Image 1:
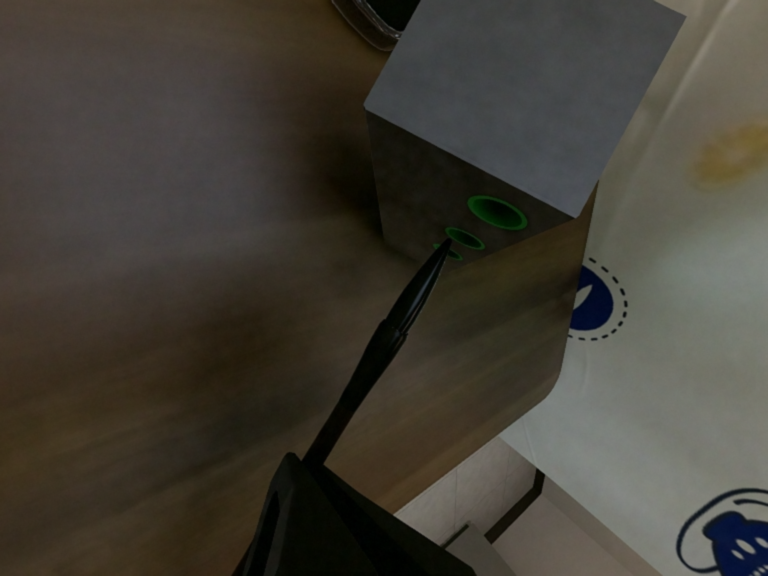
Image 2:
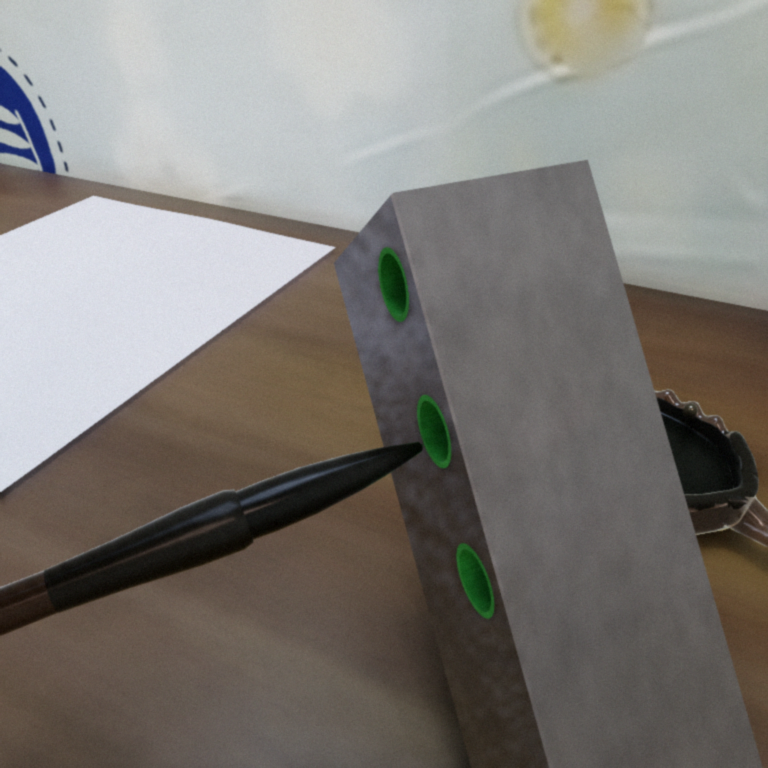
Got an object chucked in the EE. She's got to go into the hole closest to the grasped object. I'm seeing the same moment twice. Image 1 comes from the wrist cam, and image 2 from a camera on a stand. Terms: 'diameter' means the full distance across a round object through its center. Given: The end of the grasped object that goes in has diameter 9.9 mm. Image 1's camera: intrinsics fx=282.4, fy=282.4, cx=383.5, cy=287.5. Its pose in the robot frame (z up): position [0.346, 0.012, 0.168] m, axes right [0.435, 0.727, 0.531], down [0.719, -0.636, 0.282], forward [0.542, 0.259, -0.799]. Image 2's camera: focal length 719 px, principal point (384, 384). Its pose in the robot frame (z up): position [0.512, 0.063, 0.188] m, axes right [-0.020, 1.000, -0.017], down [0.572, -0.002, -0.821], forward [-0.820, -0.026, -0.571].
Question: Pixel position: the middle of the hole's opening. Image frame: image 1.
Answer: (464, 238)
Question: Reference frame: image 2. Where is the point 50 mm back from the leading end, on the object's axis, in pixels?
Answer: (181, 540)
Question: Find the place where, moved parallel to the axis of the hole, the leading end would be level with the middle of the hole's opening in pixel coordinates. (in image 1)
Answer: (452, 234)
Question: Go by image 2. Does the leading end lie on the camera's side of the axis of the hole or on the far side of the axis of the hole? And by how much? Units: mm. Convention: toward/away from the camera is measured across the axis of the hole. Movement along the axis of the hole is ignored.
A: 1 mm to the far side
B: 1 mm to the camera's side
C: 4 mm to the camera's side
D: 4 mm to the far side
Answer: D
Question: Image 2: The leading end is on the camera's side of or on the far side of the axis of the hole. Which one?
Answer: Far side
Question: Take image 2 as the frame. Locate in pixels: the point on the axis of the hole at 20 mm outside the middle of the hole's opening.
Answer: (339, 459)
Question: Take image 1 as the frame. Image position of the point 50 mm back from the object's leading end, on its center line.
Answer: (379, 353)
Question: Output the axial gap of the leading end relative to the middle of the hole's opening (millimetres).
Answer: 1 mm
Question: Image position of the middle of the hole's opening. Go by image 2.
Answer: (433, 431)
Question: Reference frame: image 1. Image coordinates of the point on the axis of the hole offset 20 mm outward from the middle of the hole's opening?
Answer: (437, 288)
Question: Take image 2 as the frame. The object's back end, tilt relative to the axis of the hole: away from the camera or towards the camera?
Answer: Away
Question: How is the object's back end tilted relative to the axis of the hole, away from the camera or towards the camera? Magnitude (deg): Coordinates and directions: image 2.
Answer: Away, 3°
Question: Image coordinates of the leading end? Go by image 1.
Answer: (450, 238)
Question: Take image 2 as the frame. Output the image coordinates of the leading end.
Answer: (422, 445)
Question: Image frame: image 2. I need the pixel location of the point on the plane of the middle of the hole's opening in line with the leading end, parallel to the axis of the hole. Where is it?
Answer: (429, 443)
